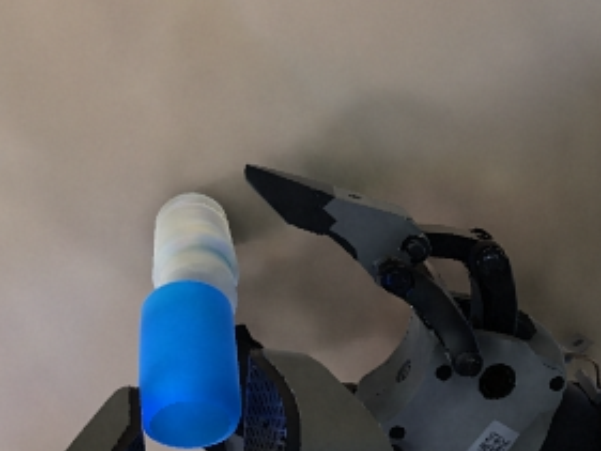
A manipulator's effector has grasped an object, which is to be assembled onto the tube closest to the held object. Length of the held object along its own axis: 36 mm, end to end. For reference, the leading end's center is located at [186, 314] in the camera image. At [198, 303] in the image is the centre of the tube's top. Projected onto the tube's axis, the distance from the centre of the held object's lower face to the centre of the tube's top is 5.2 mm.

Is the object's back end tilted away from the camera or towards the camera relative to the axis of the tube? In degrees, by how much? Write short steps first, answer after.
If it were straight, the object would be seen about 30° from end-on
It's seen about 44° from end-on
Its back end leans 44 - 30 = 14° away from the camera, so its leading end points towards the camera
Answer: Away, 14 deg
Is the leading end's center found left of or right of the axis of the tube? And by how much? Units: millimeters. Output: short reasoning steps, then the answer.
Leading end at [186, 314], tube at [198, 303]
Gap along the axis ≈ 5.2 mm
Pushed straight on, it lands at [186, 305]
Its miss has a component of 12.5 px left
Scale that way ≈ 3.65 px/mm
Offset = 12.5 / 3.65 = 3.4 mm
Answer: Left, 3.4 mm
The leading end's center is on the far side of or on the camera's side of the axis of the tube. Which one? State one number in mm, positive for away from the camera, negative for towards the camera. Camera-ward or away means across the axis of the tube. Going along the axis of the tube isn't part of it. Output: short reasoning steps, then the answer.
Leading end at [186, 314], tube at [198, 303]
Gap along the axis ≈ 5.2 mm
Pushed straight on, it lands at [186, 305]
Its miss has a component of 1.0 px away from the camera
Scale that way ≈ 3.18 px/mm
Offset = 1.0 / 3.18 = 0.3 mm
Answer: 0.3
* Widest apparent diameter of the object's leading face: 92 px
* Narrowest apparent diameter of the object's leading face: 66 px
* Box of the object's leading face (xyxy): [140, 279, 232, 345]
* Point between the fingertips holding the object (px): [193, 394]
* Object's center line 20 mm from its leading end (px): [188, 371]
